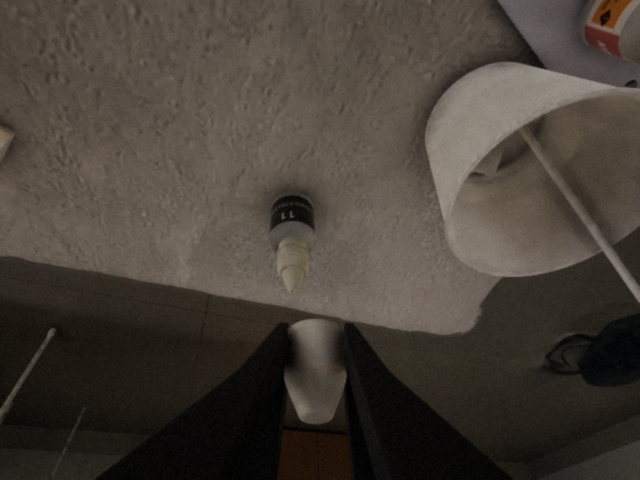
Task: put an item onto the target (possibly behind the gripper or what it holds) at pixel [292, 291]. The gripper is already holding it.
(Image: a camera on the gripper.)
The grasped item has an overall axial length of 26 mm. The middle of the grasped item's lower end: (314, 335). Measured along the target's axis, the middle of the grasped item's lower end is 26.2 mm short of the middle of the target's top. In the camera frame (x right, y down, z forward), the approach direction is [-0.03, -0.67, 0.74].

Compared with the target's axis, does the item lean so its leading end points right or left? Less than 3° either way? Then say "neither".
neither

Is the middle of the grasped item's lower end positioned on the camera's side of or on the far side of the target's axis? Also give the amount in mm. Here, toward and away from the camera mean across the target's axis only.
camera's side, 9.3 mm

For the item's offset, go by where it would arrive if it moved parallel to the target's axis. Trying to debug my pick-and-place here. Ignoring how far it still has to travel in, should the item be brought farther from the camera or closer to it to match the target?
Farther

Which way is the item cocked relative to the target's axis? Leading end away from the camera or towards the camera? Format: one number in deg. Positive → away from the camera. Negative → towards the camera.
-1

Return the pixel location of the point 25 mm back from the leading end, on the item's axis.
(316, 416)

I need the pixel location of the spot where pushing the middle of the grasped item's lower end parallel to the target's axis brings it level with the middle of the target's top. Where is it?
(313, 275)
